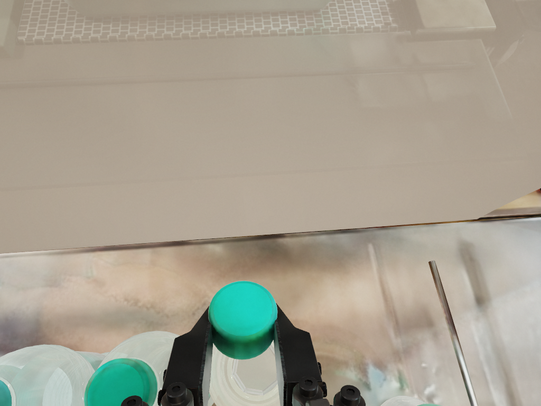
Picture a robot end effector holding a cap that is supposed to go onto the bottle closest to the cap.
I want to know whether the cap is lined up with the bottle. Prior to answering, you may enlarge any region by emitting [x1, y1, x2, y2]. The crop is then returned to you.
[160, 226, 340, 406]
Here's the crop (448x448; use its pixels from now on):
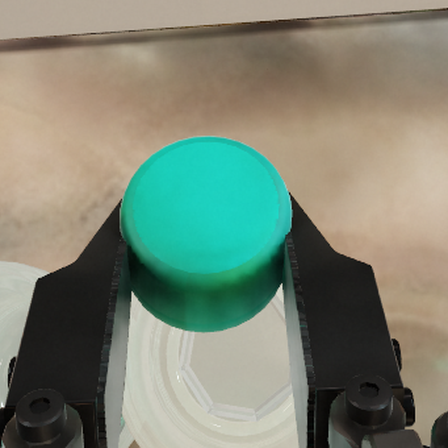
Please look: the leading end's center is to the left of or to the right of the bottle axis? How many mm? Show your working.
Leading end at (206, 252), bottle at (242, 352)
Gap along the axis ≈ 16.0 mm
Pushed straight on, it lands at (208, 259)
Its miss has a component of 35.2 px to the left
Scale that way ≈ 4.97 px/mm
Offset = 35.2 / 4.97 = 7.1 mm
=> Left, 7.1 mm
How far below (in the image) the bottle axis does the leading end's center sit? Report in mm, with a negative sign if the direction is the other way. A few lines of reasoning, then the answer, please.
Leading end at (206, 252), bottle at (242, 352)
Gap along the axis ≈ 16.0 mm
Pushed straight on, it lands at (208, 259)
Its miss has a component of 92.1 px toward the top of the picture
Scale that way ≈ 5.32 px/mm
Offset = 92.1 / 5.32 = 17.3 mm
=> -17.3
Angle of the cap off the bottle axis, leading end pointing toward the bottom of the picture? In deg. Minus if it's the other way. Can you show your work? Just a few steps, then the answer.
Leading end at (206, 252)
10 mm back along its center line: (206, 226)
If it were straight, that would be at (204, 247)
The difference has a component of 21.4 px toward the top of the picture
At about 5.77 px/mm, that's 21.4 / 5.77 = 3.7 mm
Its tail end leans asin(3.7 / 10) = 22° that way, so its leading end points toward the bottom of the picture
=> 22
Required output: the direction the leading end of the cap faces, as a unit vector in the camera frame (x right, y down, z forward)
[-0.05, 0.71, 0.71]
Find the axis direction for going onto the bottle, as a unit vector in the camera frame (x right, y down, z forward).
[-0.04, 0.39, 0.92]
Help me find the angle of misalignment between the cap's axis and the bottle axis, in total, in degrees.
22 degrees
